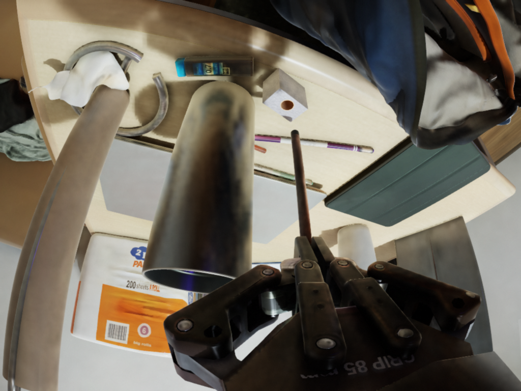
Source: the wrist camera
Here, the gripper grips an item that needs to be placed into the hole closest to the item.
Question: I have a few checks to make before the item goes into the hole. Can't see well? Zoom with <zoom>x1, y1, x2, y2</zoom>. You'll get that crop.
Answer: <zoom>230, 90, 330, 190</zoom>
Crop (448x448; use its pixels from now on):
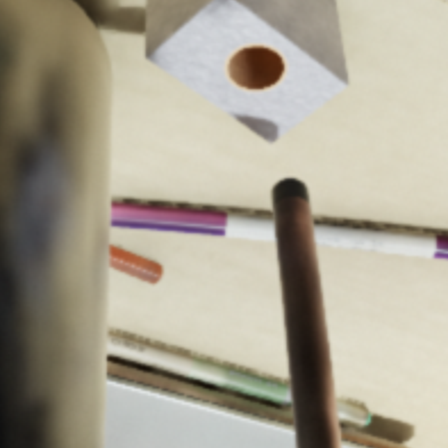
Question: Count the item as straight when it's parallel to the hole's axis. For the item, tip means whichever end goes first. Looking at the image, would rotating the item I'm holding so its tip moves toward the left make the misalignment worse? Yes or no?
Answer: Yes
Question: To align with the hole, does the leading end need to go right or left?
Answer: left
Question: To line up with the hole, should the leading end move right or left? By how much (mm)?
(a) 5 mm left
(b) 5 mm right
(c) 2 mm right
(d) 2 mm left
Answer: a
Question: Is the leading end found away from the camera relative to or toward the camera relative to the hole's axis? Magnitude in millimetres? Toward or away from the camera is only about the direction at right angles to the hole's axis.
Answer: 18 mm away
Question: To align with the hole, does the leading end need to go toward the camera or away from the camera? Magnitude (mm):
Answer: 18 mm toward
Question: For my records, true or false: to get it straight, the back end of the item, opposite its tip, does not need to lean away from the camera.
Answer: False
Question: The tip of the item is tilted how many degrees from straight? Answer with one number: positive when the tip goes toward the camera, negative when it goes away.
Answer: -4°
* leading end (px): (289, 189)
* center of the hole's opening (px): (256, 68)
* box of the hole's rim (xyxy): [227, 46, 284, 89]
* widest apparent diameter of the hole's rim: 57 px
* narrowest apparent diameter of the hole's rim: 43 px
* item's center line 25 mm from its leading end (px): (299, 274)
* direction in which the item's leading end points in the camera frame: [0.01, -0.81, 0.59]
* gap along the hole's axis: 18 mm
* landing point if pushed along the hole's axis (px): (284, 131)
